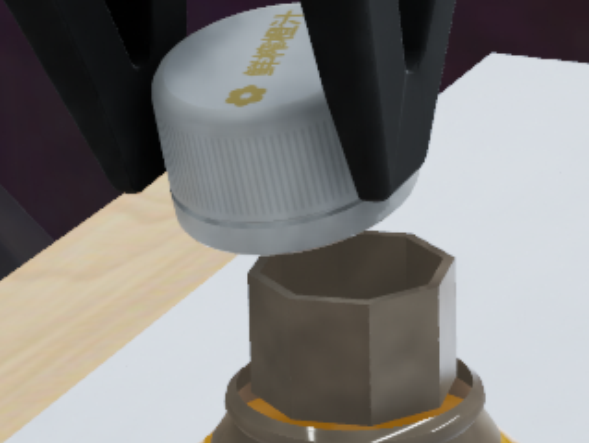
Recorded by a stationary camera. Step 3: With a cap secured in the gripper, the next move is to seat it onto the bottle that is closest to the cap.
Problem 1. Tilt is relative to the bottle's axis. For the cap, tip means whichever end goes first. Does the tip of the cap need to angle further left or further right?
Further left

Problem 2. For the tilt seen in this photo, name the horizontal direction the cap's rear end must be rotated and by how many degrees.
Right, 9.6°

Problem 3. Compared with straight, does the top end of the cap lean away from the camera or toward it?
toward

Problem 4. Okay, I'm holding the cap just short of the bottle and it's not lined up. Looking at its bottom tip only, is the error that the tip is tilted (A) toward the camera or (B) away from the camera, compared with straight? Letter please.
B

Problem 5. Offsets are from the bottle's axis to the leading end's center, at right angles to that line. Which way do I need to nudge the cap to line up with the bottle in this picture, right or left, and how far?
Right, 6.5 mm

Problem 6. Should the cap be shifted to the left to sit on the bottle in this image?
No

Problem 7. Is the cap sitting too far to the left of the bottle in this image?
Yes

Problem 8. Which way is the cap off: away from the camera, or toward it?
away

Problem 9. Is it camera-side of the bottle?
No.

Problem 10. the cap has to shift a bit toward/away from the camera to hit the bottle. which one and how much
toward, 9.2 mm
